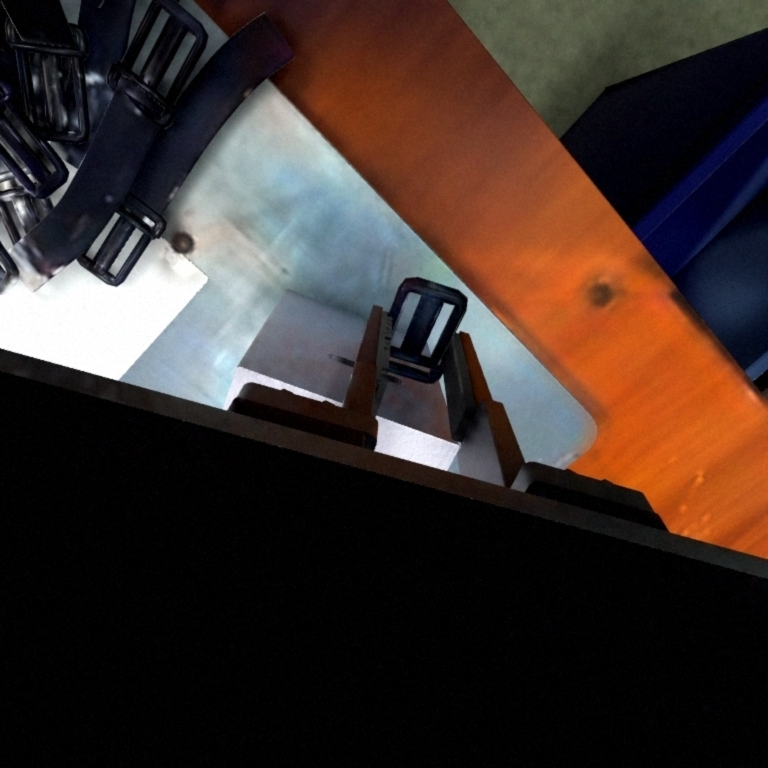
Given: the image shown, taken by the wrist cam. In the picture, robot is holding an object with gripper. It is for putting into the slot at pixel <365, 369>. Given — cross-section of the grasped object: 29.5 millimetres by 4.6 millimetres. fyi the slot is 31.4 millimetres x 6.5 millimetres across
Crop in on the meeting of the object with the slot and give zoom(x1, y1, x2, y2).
zoom(270, 240, 540, 510)
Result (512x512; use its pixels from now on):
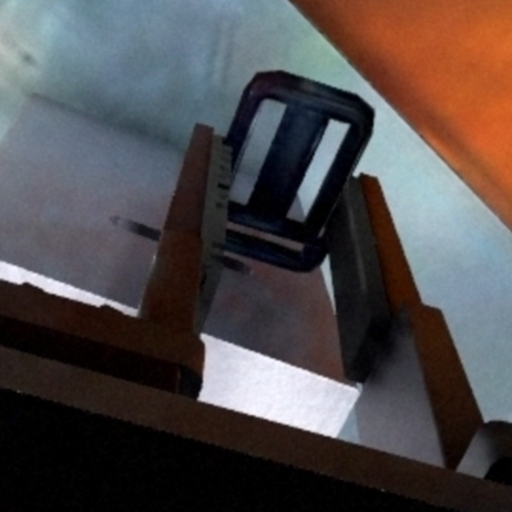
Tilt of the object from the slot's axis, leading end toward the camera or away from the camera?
away
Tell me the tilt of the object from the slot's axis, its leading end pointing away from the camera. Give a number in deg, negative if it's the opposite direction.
25
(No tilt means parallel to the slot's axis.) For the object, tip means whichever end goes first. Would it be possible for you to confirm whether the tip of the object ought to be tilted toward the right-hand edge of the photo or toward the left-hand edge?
It ought to be tilted toward the left-hand edge.
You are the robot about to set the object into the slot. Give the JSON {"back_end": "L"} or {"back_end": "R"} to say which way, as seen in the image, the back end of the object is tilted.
{"back_end": "L"}
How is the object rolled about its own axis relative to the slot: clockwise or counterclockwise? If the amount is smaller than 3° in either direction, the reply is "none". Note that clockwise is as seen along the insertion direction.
none
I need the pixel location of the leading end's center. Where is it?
[246, 254]
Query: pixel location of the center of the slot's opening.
[181, 245]
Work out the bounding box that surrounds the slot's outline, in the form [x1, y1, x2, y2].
[108, 215, 252, 274]
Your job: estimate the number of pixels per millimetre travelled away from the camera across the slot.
1.7
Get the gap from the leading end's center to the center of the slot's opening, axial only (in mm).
4 mm
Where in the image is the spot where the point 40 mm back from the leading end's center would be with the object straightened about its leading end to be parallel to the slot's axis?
[330, 72]
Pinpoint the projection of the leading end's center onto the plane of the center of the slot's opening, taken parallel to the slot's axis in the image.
[239, 270]
